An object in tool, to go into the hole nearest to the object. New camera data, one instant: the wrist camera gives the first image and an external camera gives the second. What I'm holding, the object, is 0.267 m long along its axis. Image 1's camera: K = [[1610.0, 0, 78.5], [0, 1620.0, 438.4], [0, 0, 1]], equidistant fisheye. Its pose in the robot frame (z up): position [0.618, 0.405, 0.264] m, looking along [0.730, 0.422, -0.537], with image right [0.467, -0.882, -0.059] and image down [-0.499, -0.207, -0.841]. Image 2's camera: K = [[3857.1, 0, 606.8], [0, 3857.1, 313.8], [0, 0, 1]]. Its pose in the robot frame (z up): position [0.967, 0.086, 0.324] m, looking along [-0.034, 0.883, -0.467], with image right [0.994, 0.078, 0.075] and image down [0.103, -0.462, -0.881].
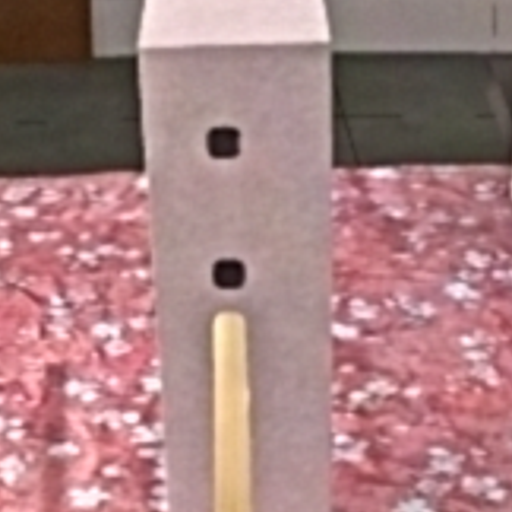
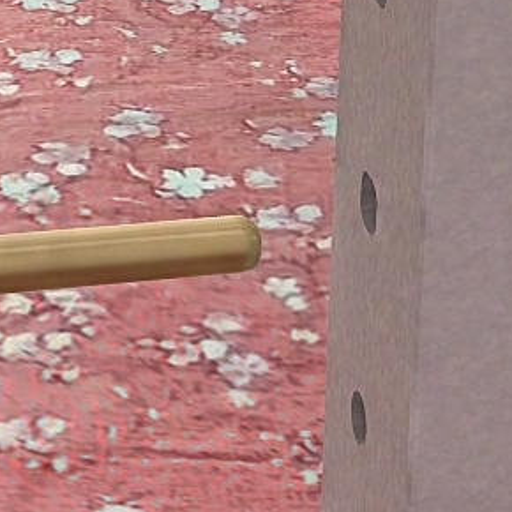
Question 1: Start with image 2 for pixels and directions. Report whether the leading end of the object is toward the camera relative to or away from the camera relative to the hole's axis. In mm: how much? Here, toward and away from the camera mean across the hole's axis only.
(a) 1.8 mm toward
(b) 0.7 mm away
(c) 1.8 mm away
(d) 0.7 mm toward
c
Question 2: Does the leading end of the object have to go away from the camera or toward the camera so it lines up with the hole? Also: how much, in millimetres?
toward, 1.8 mm
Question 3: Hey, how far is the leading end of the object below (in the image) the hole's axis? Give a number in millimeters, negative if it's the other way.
+3.9
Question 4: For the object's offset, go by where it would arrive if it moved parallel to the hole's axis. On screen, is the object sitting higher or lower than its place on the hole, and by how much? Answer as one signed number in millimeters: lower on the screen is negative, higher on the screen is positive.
-3.9 mm
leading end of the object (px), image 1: (229, 321)
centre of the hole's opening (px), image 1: (229, 274)
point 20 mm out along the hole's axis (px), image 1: (228, 316)
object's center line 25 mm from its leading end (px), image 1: (231, 379)
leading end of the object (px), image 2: (259, 242)
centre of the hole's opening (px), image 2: (368, 203)
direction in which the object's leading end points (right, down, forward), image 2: [0.94, -0.09, 0.33]
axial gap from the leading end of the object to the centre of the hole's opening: 14.5 mm
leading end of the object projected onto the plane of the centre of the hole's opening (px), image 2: (367, 233)
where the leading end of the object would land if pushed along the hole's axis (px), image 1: (230, 291)
